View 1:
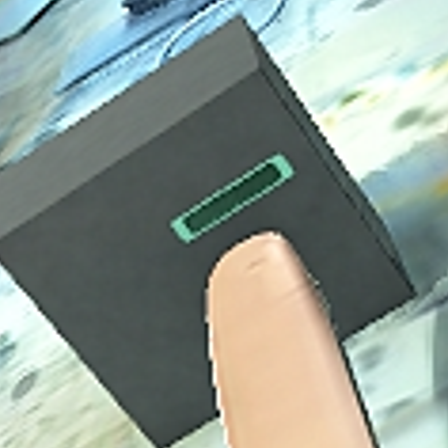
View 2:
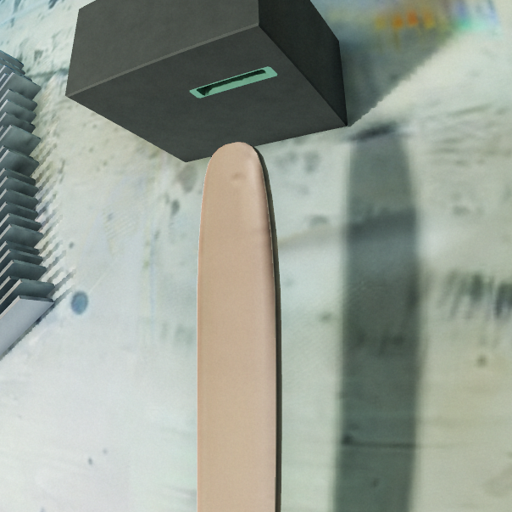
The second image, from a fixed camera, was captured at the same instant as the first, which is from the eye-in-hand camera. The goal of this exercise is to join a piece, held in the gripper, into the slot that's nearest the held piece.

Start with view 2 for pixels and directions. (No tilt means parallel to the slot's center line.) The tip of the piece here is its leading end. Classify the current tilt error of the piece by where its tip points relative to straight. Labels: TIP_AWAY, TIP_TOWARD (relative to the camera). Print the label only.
TIP_TOWARD

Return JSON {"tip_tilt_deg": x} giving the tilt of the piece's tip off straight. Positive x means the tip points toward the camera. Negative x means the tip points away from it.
{"tip_tilt_deg": 3}

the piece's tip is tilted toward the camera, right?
yes

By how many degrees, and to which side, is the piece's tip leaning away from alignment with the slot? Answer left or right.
2 degrees, left

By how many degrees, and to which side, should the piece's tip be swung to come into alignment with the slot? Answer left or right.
2 degrees, right

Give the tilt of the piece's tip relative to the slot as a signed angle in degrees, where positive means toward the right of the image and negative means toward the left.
-2°

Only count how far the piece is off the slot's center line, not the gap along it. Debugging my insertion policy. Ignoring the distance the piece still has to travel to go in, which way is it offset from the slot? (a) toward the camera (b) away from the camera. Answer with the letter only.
b

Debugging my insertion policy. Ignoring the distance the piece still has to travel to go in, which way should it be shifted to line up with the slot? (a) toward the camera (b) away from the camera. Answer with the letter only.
a
